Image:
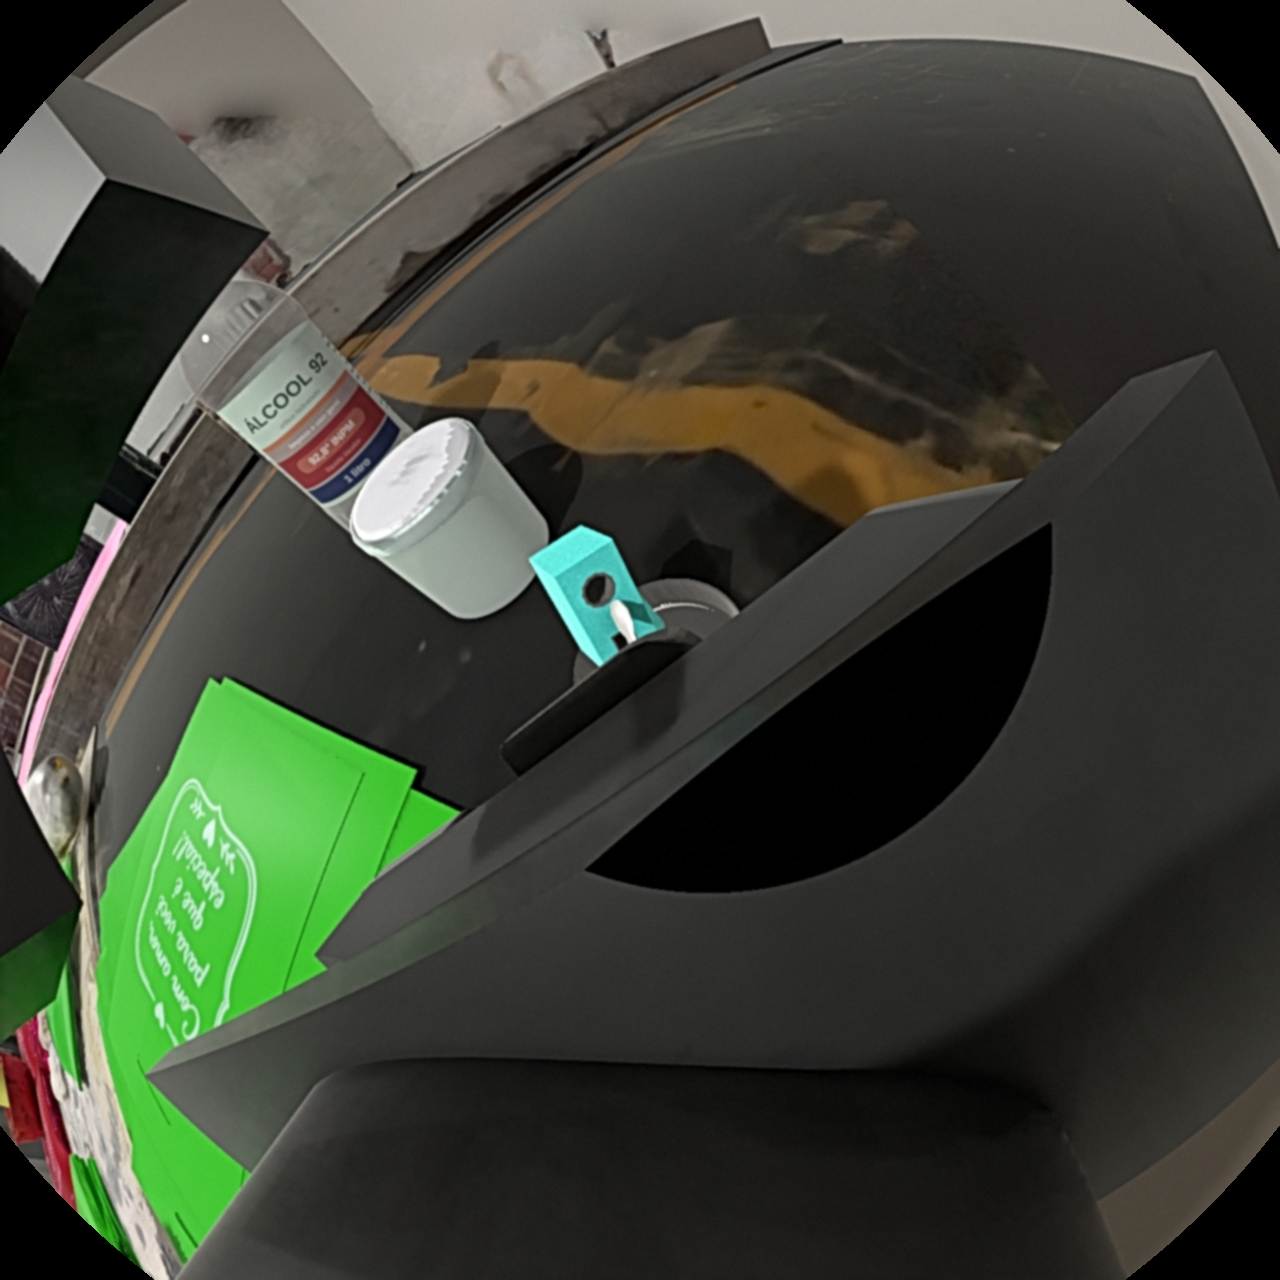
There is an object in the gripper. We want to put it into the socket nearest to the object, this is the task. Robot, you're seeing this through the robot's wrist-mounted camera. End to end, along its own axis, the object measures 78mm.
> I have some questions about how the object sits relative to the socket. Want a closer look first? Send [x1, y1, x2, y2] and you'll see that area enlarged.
[540, 540, 660, 660]
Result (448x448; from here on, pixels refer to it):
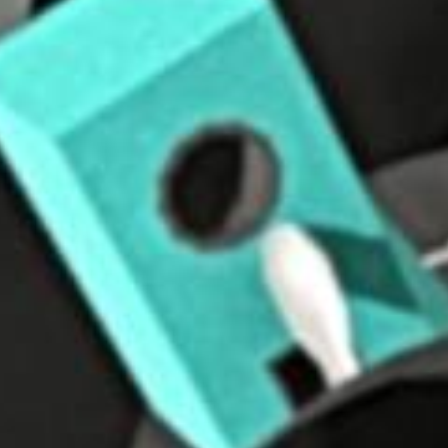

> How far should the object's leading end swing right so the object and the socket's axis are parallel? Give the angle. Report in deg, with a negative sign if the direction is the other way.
-10

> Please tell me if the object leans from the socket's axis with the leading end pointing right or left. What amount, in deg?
10 degrees right

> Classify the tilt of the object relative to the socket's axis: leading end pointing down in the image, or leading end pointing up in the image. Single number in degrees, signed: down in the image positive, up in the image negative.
-16

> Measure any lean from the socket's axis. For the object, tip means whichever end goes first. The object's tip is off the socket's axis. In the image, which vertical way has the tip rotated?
Up

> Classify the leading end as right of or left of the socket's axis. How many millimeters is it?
4.7 mm right

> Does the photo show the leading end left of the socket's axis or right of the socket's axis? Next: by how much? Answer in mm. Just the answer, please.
4.7 mm right

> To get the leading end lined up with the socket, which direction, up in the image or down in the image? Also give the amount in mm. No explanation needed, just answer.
4.4 mm up
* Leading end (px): (279, 234)
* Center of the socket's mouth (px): (220, 187)
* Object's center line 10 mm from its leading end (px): (314, 309)
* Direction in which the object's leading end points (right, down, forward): [-0.29, -0.60, 0.74]
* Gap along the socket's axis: 0.5 mm
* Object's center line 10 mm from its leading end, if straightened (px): (337, 272)
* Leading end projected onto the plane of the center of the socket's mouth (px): (277, 233)
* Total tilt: 19 degrees
